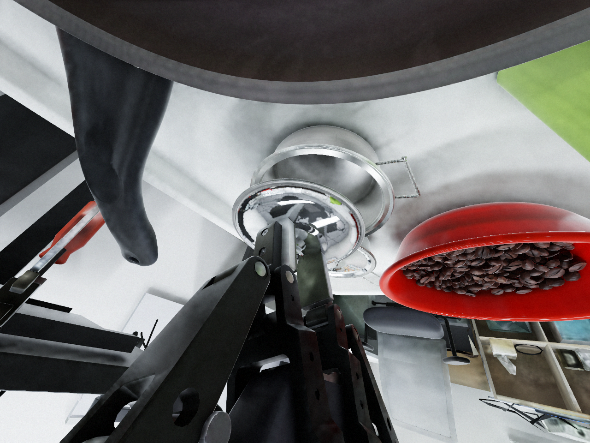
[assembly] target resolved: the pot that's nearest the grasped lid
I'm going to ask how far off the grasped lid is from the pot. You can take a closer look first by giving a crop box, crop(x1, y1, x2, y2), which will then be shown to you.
crop(140, 10, 490, 360)
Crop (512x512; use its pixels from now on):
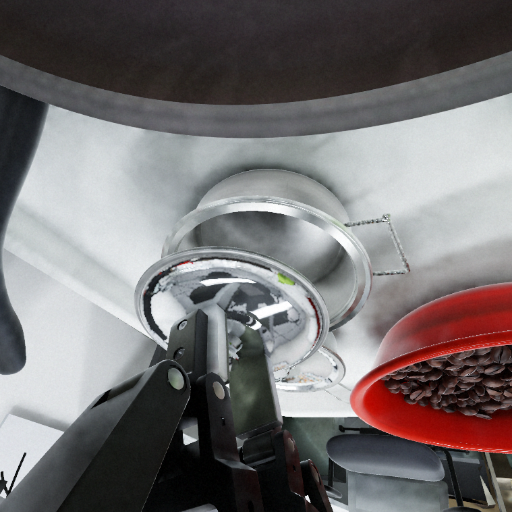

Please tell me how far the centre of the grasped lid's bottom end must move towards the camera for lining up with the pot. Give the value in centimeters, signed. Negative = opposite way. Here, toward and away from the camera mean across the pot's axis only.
+1.09

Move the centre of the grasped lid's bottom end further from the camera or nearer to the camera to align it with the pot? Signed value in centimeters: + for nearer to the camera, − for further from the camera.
+1.09

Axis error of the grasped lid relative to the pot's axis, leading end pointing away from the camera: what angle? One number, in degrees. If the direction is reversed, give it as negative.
+6

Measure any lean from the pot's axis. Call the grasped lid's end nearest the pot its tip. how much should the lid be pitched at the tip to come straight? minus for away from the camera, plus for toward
+6°

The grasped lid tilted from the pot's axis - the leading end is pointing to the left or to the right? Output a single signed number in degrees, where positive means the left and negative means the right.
+3

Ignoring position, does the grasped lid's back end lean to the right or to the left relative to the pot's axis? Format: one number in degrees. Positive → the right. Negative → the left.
+3

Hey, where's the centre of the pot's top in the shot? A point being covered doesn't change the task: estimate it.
[259, 288]

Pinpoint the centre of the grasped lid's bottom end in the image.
[228, 323]

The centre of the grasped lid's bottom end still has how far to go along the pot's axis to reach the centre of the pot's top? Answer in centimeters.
1.69 cm

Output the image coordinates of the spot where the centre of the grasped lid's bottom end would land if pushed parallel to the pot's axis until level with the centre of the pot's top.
[235, 297]

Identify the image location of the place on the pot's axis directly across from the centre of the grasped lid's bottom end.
[254, 316]
